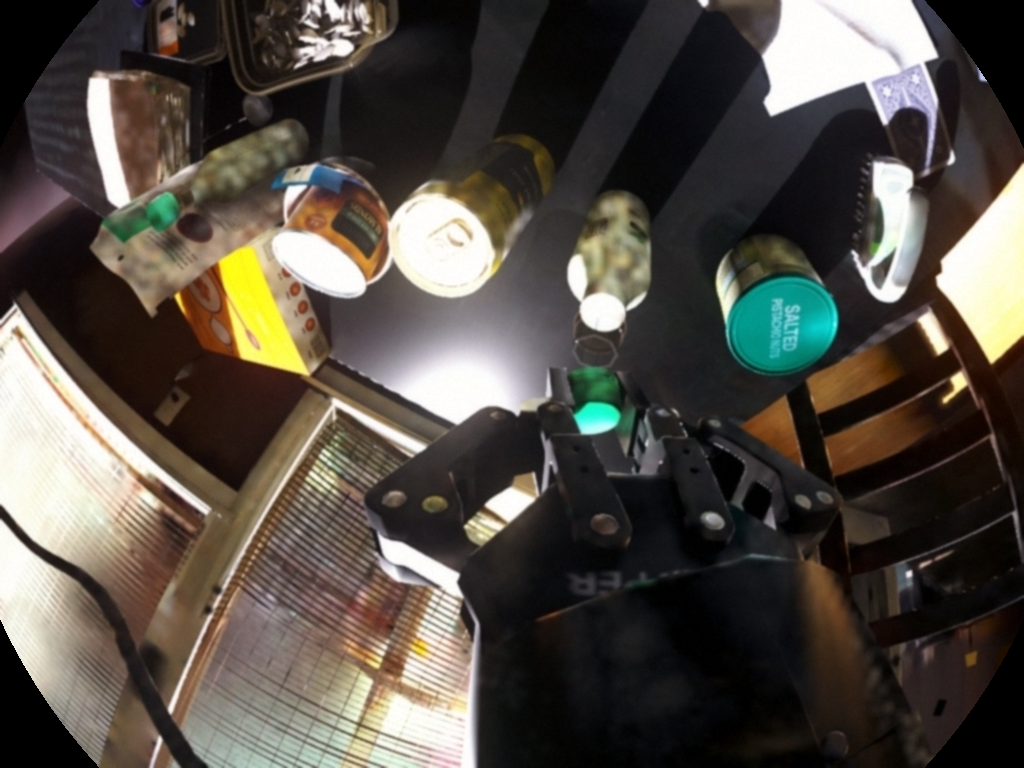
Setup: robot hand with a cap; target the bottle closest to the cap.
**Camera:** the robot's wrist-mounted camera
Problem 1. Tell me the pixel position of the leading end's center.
(589, 385)
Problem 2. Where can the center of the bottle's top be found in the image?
(594, 352)
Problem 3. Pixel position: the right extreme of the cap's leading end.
(617, 386)
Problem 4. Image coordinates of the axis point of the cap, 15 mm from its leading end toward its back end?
(592, 413)
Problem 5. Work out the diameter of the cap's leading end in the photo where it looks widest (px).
56 px
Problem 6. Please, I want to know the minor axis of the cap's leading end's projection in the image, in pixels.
35 px
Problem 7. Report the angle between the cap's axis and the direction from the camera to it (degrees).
52°
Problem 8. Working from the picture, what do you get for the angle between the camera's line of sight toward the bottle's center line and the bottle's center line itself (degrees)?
42°
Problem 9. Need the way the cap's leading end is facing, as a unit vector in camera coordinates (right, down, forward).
[0.05, -0.78, 0.63]
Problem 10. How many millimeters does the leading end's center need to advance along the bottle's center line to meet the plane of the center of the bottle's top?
9.9 mm
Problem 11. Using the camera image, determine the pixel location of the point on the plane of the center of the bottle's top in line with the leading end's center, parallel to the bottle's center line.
(592, 370)
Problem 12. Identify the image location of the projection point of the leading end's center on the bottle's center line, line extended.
(591, 368)
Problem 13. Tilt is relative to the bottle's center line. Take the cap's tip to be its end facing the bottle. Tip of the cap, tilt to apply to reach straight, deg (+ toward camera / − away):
-4°
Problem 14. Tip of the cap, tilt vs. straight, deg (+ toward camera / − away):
4°
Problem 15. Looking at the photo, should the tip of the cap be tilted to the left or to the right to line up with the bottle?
To the right.
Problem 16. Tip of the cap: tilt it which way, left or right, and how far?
13° to the right
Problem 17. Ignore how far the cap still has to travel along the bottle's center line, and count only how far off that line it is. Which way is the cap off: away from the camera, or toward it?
away
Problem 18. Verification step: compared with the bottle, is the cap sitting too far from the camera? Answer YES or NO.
YES
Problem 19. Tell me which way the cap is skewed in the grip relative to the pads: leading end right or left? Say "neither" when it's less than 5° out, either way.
neither
